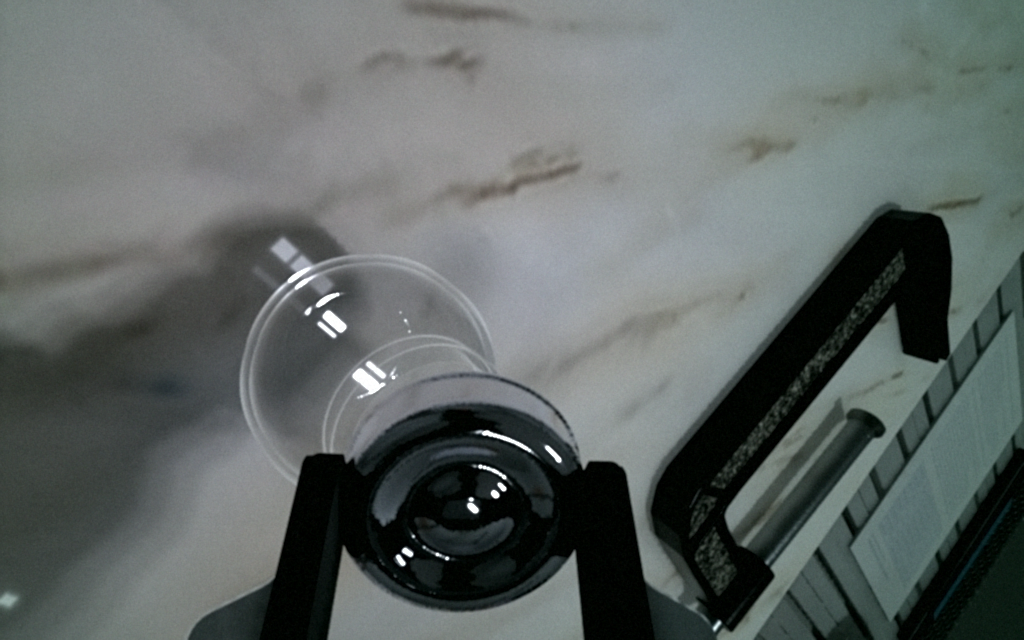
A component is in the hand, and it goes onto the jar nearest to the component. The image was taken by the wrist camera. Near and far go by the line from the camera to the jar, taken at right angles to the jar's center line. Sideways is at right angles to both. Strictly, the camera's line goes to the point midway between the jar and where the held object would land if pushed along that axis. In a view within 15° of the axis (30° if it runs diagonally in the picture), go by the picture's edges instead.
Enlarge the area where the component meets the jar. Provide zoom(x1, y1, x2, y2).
zoom(290, 240, 690, 640)
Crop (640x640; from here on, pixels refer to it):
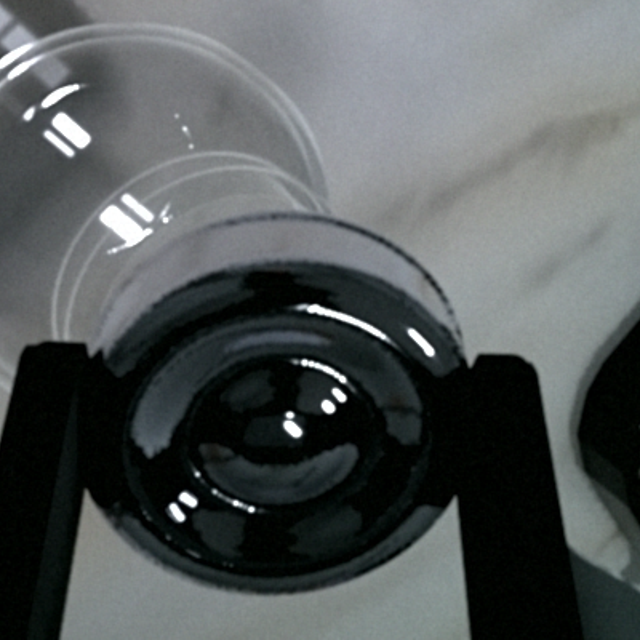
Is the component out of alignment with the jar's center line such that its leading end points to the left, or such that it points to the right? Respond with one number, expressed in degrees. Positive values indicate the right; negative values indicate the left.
22
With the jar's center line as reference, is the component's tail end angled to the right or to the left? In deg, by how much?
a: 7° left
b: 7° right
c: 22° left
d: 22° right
c
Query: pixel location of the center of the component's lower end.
[279, 379]
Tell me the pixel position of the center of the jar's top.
[234, 327]
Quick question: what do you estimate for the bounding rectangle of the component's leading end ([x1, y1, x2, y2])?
[86, 208, 463, 528]
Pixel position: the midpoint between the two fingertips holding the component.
[282, 358]
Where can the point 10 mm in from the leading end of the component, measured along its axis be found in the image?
[280, 424]
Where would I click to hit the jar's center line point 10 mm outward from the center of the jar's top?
[262, 358]
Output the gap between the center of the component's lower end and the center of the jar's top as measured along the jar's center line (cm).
1.59
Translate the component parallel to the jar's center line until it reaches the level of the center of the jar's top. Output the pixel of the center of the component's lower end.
[233, 328]
